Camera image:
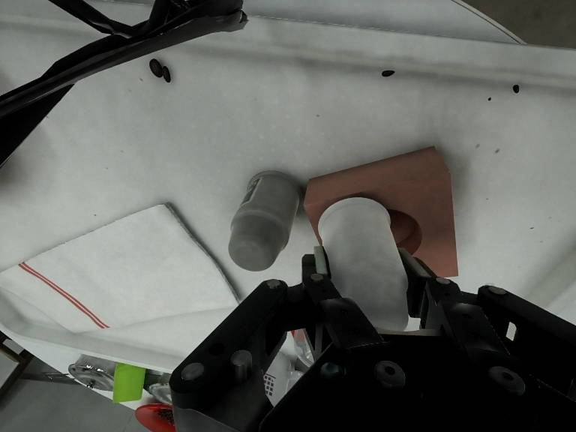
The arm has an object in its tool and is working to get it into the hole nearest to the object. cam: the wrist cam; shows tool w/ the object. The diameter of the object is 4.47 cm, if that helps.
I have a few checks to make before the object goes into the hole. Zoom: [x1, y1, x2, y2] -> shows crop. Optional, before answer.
[230, 110, 500, 380]
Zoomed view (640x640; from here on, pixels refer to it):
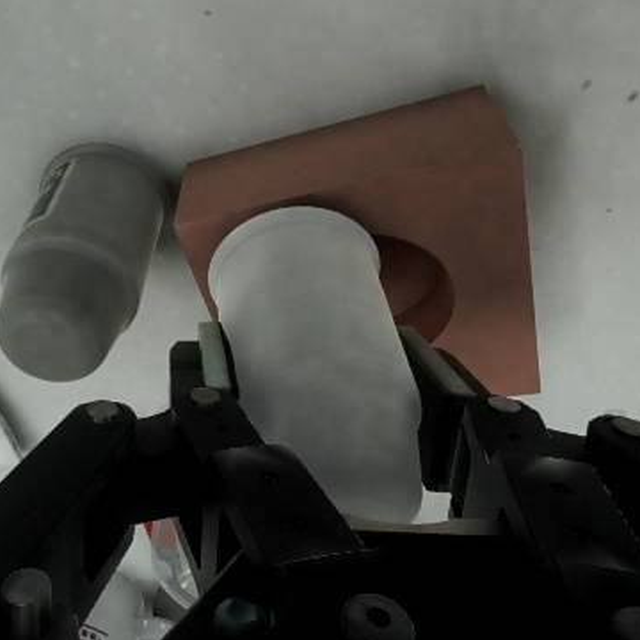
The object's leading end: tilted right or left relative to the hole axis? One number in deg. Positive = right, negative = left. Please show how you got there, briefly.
Leading end at (291, 271)
50 mm back along its center line: (323, 424)
If it were straight, that would be at (295, 418)
The difference has a component of 26.7 px right
At about 4.93 px/mm, that's 26.7 / 4.93 = 5.4 mm
Its tail end leans asin(5.4 / 50) = 6° that way, so its leading end points left
Answer: -6
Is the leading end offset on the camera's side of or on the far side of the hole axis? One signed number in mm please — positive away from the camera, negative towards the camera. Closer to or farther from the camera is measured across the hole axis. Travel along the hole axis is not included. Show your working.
Leading end at (291, 271), hole at (359, 305)
Gap along the axis ≈ 3.8 mm
Pushed straight in, it lands at (291, 262)
Its miss has a component of 48.1 px towards the camera
Scale that way ≈ 2.81 px/mm
Offset = 48.1 / 2.81 = 17.1 mm
Answer: -17.1
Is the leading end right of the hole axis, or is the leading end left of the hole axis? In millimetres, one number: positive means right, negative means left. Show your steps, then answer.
Leading end at (291, 271), hole at (359, 305)
Gap along the axis ≈ 3.8 mm
Pushed straight in, it lands at (291, 262)
Its miss has a component of 64.2 px left
Scale that way ≈ 3.75 px/mm
Offset = 64.2 / 3.75 = 17.1 mm
Answer: -17.1
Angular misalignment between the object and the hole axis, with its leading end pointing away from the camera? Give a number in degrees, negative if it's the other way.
-3
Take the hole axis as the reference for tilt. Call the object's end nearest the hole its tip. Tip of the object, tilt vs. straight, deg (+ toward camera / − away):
3°
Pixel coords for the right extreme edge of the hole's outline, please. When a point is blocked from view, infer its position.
(455, 299)
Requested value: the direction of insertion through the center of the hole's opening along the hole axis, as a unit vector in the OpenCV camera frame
[0.17, -0.59, 0.79]
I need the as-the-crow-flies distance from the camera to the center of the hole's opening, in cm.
19.5 cm
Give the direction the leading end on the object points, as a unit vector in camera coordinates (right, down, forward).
[0.05, -0.62, 0.79]
